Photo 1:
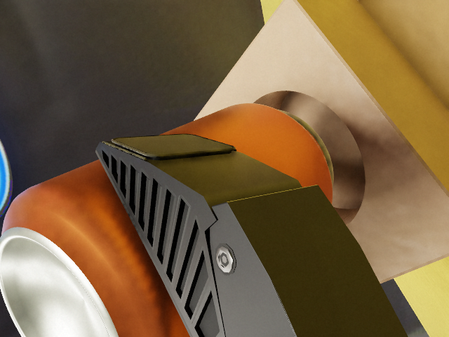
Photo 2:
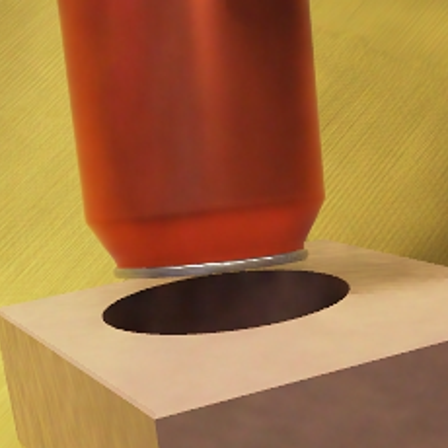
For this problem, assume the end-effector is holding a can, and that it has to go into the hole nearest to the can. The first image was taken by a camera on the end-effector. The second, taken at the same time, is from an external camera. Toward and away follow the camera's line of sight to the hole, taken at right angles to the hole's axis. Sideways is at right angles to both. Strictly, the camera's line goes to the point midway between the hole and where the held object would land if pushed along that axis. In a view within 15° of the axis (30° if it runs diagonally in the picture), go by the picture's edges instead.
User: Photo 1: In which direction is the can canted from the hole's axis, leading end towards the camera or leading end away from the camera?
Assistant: away
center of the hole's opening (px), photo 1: (293, 166)
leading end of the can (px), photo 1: (276, 168)
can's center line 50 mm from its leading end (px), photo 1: (208, 214)
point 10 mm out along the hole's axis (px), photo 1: (280, 174)
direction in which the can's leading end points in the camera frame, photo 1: [0.57, -0.33, 0.75]
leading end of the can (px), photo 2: (211, 267)
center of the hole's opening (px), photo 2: (225, 299)
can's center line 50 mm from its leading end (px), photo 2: (191, 81)
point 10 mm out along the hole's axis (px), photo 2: (221, 264)
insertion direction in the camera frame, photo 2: [0.11, 0.93, 0.34]
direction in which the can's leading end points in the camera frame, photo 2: [0.10, 0.97, 0.20]
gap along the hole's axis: 10 mm
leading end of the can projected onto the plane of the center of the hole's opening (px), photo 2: (215, 301)
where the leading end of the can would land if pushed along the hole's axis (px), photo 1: (289, 161)
